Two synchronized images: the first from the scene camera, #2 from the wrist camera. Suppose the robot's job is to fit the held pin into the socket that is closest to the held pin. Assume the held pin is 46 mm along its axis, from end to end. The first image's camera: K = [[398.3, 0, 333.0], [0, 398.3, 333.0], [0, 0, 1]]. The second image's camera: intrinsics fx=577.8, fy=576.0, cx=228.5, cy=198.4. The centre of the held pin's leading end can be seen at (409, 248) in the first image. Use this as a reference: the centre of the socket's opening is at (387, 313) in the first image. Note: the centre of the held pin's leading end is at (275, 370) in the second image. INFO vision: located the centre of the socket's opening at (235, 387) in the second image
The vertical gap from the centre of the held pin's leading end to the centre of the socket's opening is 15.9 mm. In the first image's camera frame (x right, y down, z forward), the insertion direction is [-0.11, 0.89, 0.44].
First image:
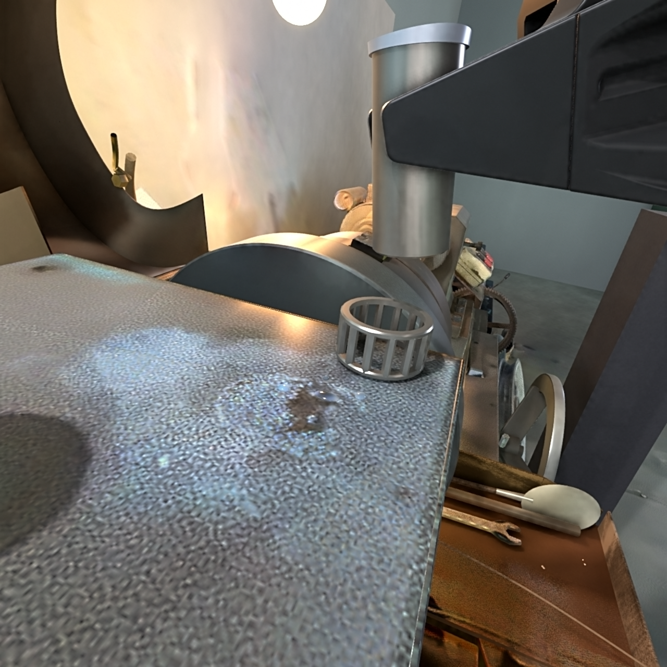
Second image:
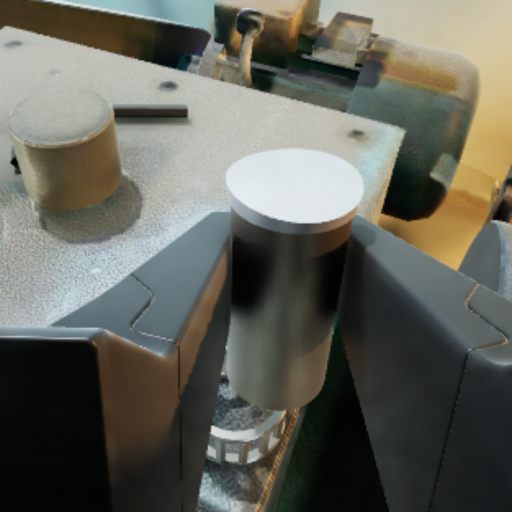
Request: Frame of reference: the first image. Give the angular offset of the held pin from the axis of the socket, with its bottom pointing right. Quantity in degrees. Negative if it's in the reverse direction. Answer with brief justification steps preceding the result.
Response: Bottom at (409, 248)
30 mm back along its center line: (415, 120)
If it were straight, that would be at (435, 121)
The difference has a component of 20.4 px left
At about 4.38 px/mm, that's 20.4 / 4.38 = 4.7 mm
Its top leans asin(4.7 / 30) = 9° that way, so its bottom points right
Answer: 9

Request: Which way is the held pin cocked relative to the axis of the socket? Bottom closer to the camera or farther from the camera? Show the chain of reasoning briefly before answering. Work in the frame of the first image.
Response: If it were straight, the held pin would be seen about 77° from end-on
It's seen about 75° from end-on
Its top leans 77 - 75 = 2° closer to the camera, so its bottom points farther from the camera
Answer: farther

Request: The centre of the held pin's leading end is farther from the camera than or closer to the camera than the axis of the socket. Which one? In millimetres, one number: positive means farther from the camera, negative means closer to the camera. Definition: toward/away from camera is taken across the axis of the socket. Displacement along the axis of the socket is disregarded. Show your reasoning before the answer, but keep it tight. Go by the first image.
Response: The first image: bottom at (409, 248), socket at (387, 313)
The second image: bottom at (275, 370), socket at (235, 387)
Let g be the gap along the axis, d the offset away from the first image's camera, and s the offset to the right in the first image
s ≈ 2.5 mm
In the first image it looks 18.0 mm out along the axis: 0.93 g + 0.38 d = 18.0
In the second image it looks 7.9 mm across the axis (right is positive): 0.98 d - 0.22 s = 7.9
Solving: g = 15.8 mm, d = 8.6 mm
Answer: 8.6
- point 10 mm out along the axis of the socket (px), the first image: (394, 277)
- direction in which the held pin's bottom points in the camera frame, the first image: [0.05, 0.89, 0.45]
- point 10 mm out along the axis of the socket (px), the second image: (236, 364)
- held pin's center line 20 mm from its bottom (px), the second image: (282, 298)
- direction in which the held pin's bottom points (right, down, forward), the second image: [-0.02, 0.83, 0.56]
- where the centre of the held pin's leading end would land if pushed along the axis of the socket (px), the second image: (270, 407)
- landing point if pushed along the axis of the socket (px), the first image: (398, 304)

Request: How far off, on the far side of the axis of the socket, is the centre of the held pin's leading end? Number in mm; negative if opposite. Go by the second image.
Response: -3.9

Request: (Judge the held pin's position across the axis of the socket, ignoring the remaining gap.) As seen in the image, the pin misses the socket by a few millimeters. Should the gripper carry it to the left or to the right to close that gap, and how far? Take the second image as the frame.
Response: To the left, 8.2 mm
